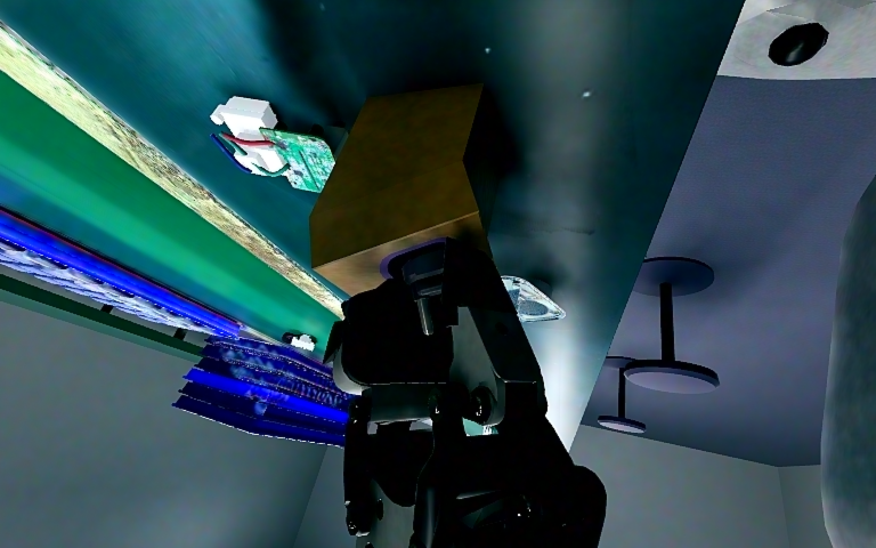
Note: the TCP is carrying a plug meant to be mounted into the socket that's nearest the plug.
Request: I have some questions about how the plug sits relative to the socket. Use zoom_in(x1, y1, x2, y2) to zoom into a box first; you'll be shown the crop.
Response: zoom_in(340, 140, 520, 320)
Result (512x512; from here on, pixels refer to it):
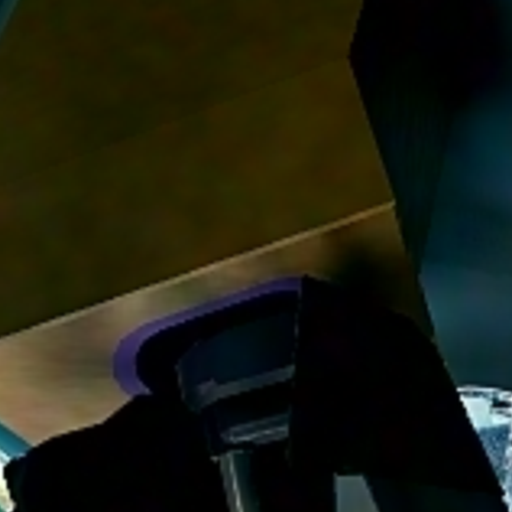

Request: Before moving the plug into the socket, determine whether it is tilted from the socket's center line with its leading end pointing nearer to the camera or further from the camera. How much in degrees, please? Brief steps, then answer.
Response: If it were straight, the plug would be seen about 61° from end-on
It's seen about 74° from end-on
Its tail end leans 74 - 61 = 13° further from the camera, so its leading end points nearer to the camera
So: 13° nearer

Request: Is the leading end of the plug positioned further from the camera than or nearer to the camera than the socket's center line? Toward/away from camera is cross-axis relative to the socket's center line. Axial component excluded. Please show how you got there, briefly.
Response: Leading end at [277, 340], socket at [243, 351]
Gap along the axis ≈ 3.8 mm
Pushed straight in, it lands at [271, 317]
Its miss has a component of 27.3 px nearer to the camera
Scale that way ≈ 3.47 px/mm
Offset = 27.3 / 3.47 = 7.9 mm
So: Nearer
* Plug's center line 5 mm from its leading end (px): [285, 374]
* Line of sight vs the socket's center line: 61°
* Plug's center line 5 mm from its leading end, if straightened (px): [284, 371]
